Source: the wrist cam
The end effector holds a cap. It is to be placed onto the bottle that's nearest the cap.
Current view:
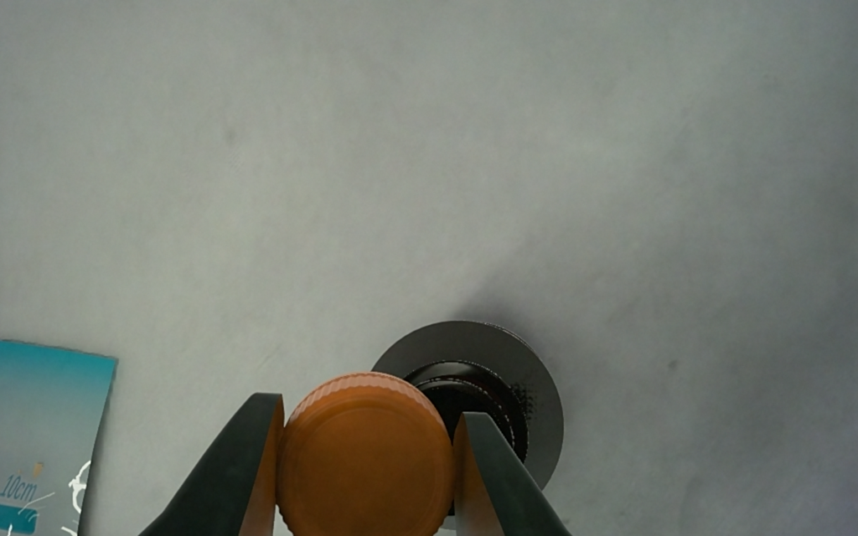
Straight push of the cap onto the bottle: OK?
No. Swing the cap's back end 11 degrees to the left and 3 degrees toward the top of the picture, pivoting on its leading end. Move the cap 13.4 mm to the right and 0.9 mm toward the top of the picture. Then slide it straight on.
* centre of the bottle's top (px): x=445, y=447
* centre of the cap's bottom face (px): x=364, y=456
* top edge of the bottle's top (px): x=445, y=378
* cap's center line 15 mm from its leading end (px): x=365, y=476
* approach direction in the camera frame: [0.10, 0.07, 0.99]
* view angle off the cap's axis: 12 degrees
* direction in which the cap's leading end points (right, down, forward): [-0.08, 0.01, 1.00]
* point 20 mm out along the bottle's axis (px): x=434, y=466
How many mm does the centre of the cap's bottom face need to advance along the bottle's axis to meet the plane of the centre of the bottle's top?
Hard to tell from nearly end-on: about 0 to 8 mm. A look from the side would help.
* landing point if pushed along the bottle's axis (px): x=369, y=451
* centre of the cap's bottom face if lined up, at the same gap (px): x=442, y=451
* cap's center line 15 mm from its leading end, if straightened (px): x=347, y=470
